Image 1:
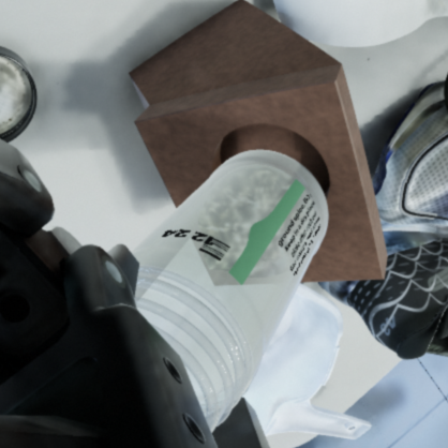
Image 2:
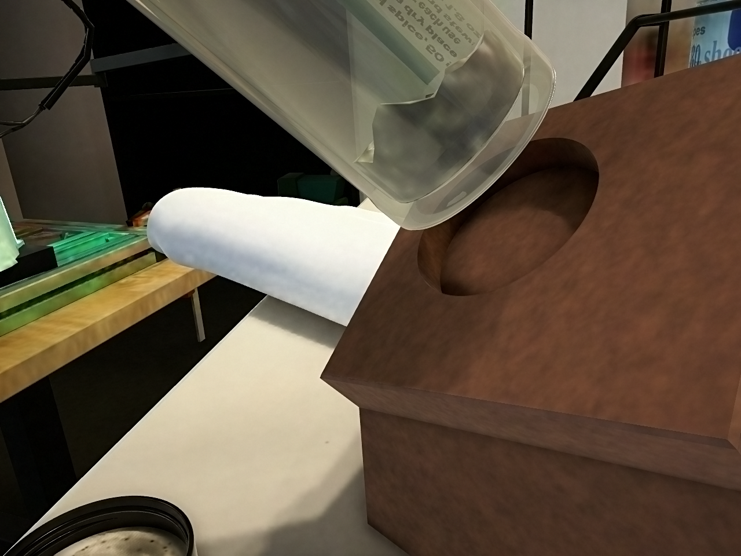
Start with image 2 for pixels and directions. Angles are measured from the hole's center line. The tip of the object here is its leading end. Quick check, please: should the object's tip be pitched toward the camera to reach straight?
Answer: No
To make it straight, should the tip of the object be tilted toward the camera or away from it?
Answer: The tip should be tilted 8° away from the camera.
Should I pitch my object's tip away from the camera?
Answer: Yes.
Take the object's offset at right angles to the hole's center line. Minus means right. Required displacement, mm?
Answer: 4 mm
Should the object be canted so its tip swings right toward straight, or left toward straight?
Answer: Left
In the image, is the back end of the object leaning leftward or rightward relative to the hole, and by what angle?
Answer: Leftward, 8°
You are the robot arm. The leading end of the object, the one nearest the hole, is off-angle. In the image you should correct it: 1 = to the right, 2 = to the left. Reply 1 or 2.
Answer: 2
